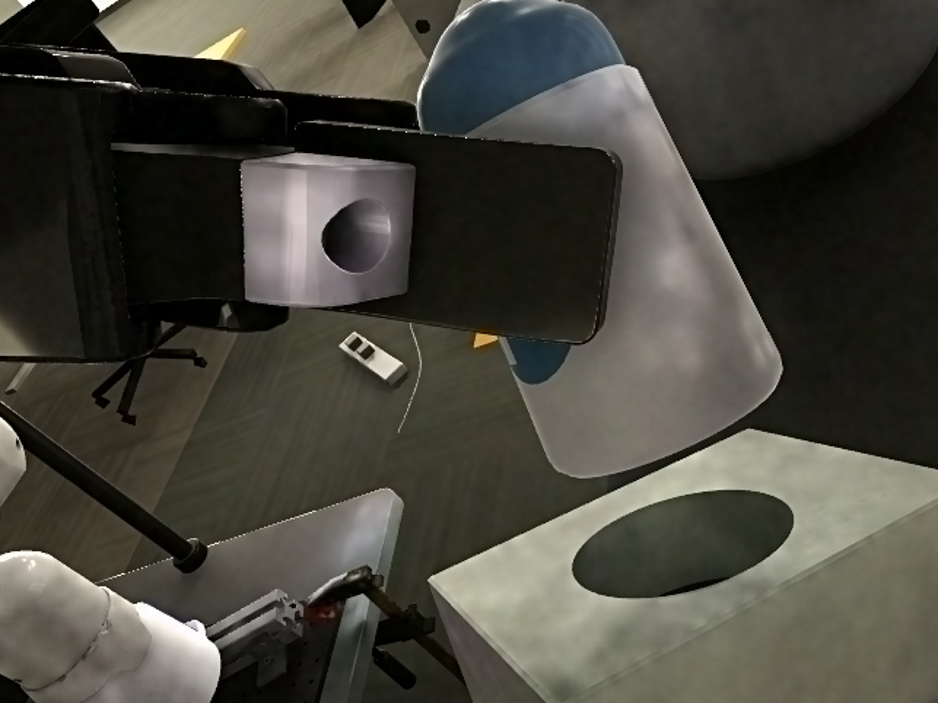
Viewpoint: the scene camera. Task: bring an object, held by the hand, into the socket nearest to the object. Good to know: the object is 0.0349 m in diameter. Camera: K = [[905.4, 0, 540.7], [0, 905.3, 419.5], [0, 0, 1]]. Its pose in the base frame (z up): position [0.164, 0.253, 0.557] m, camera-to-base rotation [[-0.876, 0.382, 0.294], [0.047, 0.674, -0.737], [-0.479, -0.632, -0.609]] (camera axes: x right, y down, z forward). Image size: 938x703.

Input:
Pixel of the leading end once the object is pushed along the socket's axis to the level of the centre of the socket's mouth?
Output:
(708, 562)
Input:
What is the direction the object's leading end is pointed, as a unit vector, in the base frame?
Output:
[0.01, 0.49, -0.87]
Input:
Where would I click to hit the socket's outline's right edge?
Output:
(791, 509)
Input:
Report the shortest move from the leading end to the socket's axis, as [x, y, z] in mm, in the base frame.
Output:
[4.6, -9.2, -3.9]
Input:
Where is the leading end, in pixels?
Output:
(669, 425)
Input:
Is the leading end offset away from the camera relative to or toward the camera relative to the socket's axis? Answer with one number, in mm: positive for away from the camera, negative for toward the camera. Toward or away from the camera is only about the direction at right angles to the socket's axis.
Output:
-11
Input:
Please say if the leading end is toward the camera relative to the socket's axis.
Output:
yes
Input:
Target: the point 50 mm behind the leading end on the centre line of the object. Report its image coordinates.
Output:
(515, 86)
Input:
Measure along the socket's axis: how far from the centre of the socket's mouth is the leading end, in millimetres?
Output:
22 mm
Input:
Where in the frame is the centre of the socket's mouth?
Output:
(679, 539)
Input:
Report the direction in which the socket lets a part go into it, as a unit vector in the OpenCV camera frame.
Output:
[0.30, 0.92, 0.25]
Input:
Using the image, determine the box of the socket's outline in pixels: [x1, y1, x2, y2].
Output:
[572, 490, 794, 598]
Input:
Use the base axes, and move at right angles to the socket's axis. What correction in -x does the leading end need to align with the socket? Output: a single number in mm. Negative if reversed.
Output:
-5
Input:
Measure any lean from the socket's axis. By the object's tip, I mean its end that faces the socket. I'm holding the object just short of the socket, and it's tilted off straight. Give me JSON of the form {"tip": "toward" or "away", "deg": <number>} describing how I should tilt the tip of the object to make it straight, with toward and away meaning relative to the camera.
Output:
{"tip": "away", "deg": 3}
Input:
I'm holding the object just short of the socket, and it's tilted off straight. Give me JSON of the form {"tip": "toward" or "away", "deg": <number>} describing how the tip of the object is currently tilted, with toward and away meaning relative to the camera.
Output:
{"tip": "toward", "deg": 3}
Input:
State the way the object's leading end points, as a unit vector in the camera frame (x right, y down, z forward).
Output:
[0.43, 0.89, 0.18]
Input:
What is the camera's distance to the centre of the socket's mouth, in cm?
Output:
14.6 cm
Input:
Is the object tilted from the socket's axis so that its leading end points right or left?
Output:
right
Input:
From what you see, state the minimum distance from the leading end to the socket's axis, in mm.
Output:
11 mm
